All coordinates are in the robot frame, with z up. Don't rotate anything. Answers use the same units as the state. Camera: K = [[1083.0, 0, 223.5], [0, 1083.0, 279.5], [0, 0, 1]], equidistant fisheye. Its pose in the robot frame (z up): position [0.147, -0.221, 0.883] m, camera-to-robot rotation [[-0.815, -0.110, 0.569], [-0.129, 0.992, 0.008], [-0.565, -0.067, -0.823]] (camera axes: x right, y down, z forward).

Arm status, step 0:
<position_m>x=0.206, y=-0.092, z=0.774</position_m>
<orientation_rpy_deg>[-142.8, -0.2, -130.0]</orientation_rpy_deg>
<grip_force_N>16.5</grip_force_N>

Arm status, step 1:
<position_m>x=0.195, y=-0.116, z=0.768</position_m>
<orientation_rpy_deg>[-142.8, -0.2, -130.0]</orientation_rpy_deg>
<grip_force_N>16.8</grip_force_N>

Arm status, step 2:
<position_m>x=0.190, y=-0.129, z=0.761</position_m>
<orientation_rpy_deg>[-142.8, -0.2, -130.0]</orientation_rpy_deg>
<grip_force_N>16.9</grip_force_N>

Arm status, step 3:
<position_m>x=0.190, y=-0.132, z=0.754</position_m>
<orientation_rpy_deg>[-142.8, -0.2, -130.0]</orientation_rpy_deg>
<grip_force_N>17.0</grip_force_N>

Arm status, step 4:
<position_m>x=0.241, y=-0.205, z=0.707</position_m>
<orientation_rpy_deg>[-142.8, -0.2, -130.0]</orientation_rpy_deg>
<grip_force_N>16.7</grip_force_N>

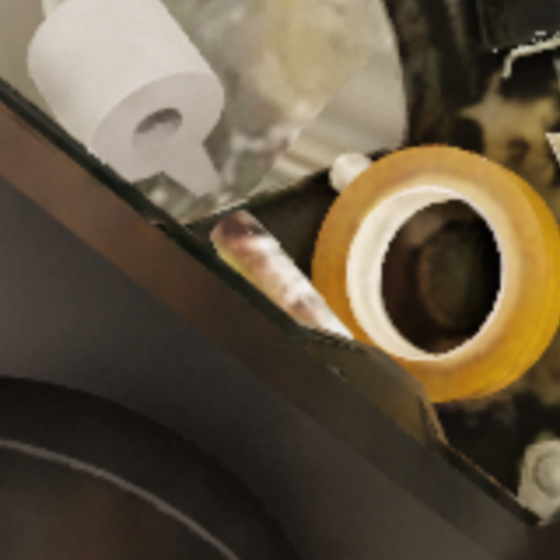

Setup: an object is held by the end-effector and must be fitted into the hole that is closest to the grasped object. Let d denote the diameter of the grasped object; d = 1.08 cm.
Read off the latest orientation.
[-142.8, -0.2, -130.0]
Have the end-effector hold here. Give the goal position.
x=0.241, y=-0.205, z=0.707
